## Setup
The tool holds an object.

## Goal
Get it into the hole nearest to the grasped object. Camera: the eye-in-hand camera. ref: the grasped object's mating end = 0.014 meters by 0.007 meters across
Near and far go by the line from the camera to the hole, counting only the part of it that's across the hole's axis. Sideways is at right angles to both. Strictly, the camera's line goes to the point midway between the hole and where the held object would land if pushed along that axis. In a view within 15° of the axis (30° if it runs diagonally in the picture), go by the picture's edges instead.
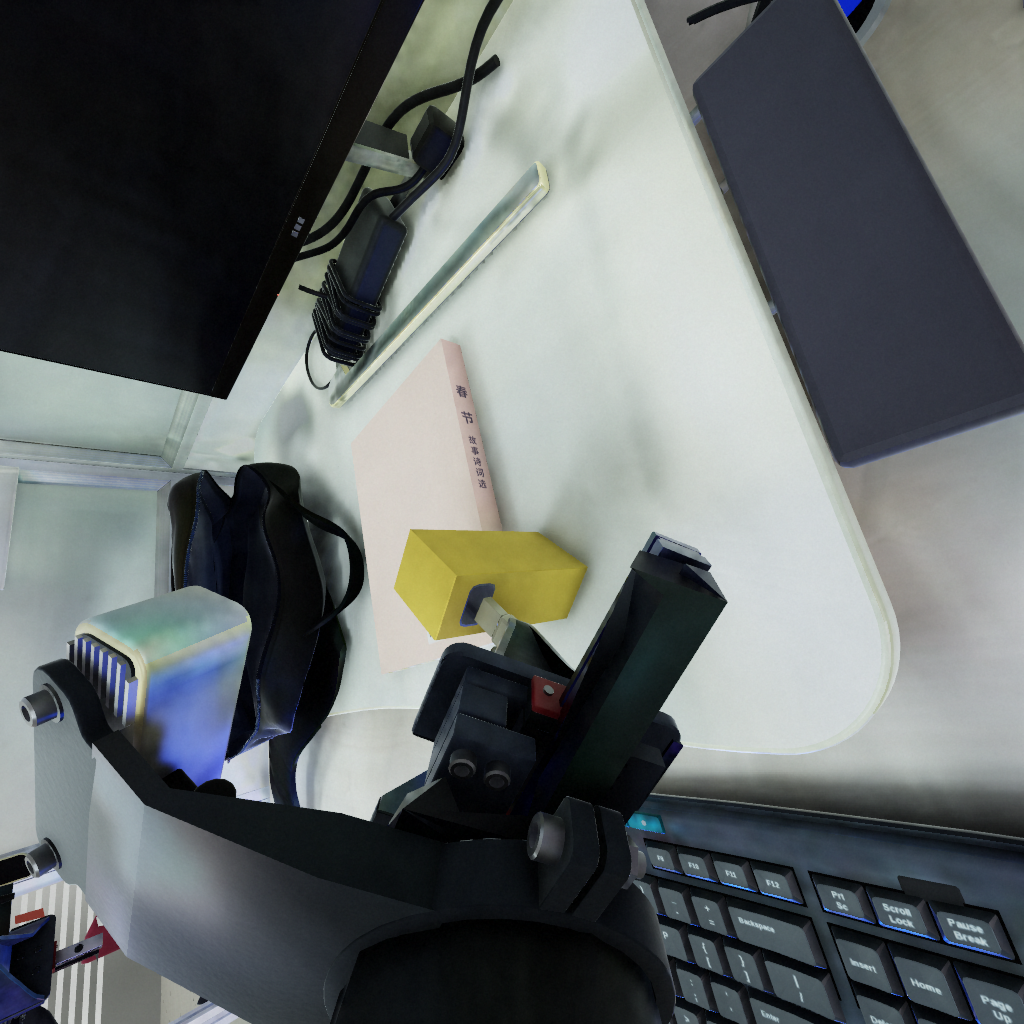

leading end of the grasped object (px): (482, 608)
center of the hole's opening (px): (477, 605)
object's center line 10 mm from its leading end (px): (496, 622)
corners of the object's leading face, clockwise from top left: (483, 597), (490, 596), (481, 617), (473, 619)
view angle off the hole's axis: 51°
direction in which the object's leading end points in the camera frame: [-0.65, -0.50, 0.57]
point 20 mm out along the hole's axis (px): (504, 632)
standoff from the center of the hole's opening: 2.9 mm
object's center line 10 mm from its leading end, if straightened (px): (495, 621)
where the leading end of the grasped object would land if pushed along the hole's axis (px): (478, 604)
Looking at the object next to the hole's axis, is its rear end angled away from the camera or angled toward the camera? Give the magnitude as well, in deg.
away, 9°
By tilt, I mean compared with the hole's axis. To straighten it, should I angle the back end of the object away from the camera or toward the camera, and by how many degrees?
Toward the camera, 9 degrees
